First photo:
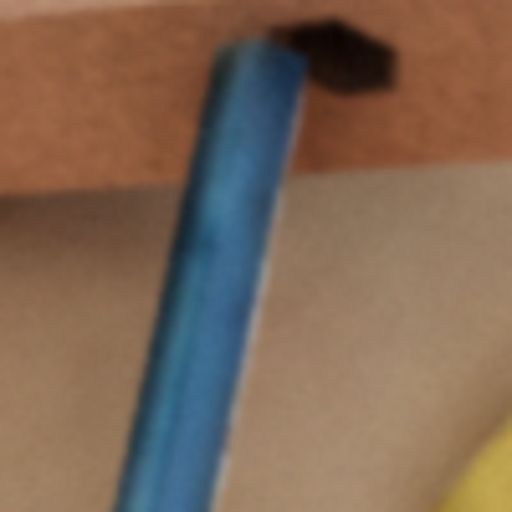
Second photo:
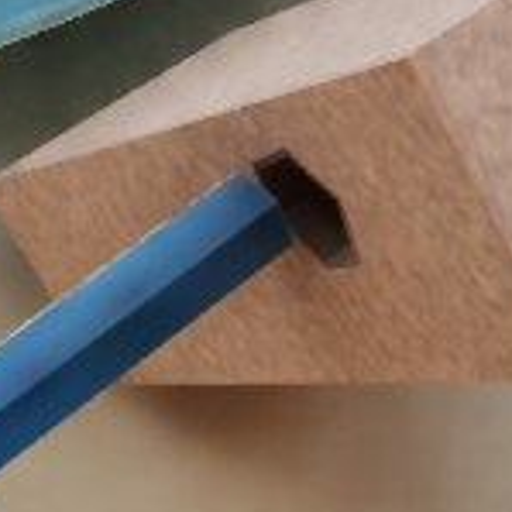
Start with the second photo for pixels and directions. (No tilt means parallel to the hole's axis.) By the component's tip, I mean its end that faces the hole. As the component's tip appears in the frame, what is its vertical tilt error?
Tip tilted up

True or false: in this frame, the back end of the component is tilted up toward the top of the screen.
False

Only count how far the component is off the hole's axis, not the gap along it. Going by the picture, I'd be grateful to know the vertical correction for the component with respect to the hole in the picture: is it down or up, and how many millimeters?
Down, 2 mm

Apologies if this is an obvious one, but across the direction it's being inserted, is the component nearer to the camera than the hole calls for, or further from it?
further

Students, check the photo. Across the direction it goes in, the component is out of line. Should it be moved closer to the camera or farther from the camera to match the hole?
Closer
